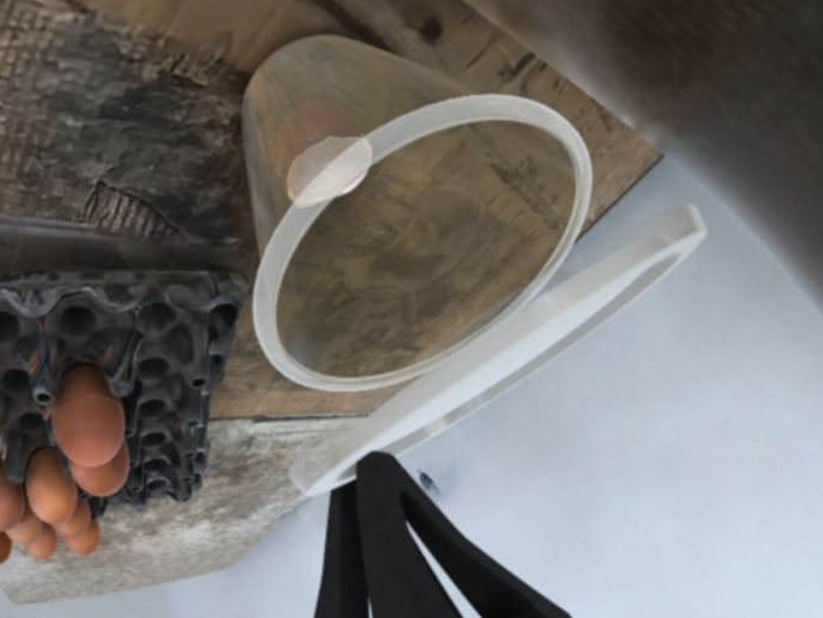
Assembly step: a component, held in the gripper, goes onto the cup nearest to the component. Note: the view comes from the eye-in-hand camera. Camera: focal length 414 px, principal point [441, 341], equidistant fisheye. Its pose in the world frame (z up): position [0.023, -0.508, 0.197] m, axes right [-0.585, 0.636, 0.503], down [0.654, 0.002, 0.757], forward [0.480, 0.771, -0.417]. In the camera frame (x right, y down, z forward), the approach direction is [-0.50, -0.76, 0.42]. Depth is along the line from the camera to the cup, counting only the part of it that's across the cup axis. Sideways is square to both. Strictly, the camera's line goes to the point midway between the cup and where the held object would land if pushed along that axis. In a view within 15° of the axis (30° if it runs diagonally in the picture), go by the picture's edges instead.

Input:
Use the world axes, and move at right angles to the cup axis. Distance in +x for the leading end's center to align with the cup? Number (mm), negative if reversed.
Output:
1
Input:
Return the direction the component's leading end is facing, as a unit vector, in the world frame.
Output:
[-0.13, -0.17, -0.98]
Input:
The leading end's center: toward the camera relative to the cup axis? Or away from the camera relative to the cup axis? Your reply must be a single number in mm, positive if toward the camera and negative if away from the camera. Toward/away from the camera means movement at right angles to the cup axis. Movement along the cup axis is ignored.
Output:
5
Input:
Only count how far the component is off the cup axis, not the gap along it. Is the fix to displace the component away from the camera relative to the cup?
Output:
Yes
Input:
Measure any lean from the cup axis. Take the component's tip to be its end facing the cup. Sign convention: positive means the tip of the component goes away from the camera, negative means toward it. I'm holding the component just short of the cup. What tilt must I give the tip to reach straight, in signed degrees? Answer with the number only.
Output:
12.0
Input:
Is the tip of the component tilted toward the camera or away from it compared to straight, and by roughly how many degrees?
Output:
Toward the camera, 12.0°
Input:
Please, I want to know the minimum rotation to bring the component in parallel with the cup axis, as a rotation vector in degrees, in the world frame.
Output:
[10, -7, 0]
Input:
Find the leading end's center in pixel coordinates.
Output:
[503, 359]
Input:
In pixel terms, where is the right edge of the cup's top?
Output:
[595, 175]
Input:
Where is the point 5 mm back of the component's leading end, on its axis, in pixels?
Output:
[514, 376]
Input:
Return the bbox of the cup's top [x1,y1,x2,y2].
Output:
[256, 103, 593, 393]
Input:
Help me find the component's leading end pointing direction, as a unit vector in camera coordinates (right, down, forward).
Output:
[-0.52, -0.82, 0.22]
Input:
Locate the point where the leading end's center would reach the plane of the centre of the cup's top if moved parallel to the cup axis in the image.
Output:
[441, 274]
